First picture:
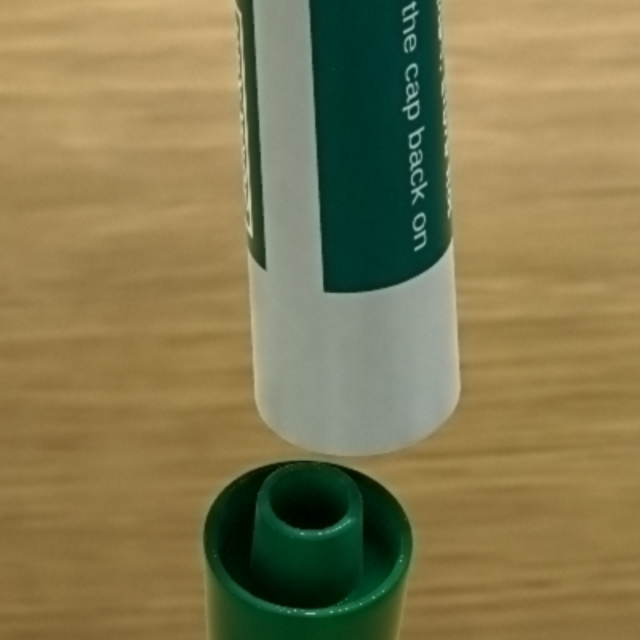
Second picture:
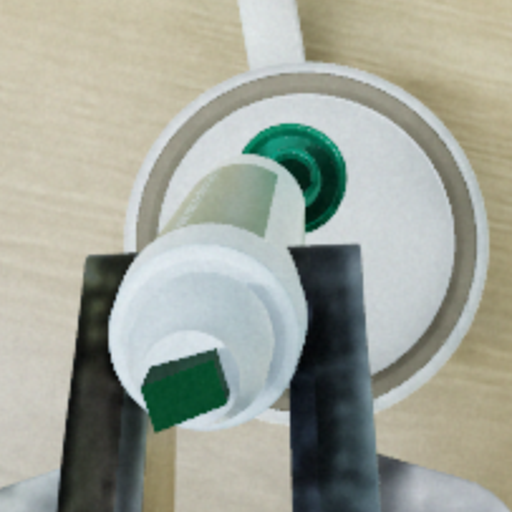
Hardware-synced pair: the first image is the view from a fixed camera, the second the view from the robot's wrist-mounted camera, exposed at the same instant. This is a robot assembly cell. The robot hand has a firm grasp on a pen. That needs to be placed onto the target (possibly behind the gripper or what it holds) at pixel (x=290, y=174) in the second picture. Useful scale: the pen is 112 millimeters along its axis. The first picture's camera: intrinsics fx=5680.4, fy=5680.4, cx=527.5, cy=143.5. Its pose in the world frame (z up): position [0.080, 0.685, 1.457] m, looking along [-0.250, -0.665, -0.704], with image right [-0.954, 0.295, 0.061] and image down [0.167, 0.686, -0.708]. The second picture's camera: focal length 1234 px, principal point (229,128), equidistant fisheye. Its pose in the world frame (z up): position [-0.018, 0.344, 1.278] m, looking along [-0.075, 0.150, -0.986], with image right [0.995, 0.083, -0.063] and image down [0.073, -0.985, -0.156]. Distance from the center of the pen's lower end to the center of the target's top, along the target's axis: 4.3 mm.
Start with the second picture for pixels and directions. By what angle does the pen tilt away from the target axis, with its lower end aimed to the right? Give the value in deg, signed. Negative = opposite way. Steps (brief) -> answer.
Lower end at (247,211)
50 mm back along its center line: (230,261)
If it were straight, that would be at (226,173)
The difference has a component of 3.7 px to the right
At about 8.51 px/mm, that's 3.7 / 8.51 = 0.4 mm
Its tail end leans asin(0.4 / 50) = 0° that way
So: 0
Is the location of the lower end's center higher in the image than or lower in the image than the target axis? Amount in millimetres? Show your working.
Lower end at (247,211), target at (290,174)
Gap along the axis ≈ 4.3 mm
Pushed straight on, it lands at (248,214)
Its miss has a component of 39.2 px toward the bottom of the picture
Scale that way ≈ 6.17 px/mm
Offset = 39.2 / 6.17 = 6.4 mm
So: lower, 6.4 mm
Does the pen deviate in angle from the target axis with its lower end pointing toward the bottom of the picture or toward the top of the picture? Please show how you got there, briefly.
Lower end at (247,211)
50 mm back along its center line: (230,261)
If it were straight, that would be at (226,173)
The difference has a component of 86.4 px toward the bottom of the picture
At about 8.49 px/mm, that's 86.4 / 8.49 = 10.2 mm
Its tail end leans asin(10.2 / 50) = 12° that way, so its lower end points toward the top of the picture
So: up
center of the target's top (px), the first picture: (309,498)
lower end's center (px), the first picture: (358,397)
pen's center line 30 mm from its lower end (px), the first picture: (343,117)
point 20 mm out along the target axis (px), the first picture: (317,343)
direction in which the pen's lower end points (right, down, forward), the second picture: [0.05, -0.05, 1.00]
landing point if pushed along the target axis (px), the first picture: (356,429)
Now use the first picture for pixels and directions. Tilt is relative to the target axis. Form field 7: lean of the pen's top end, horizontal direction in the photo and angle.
Left, 5°
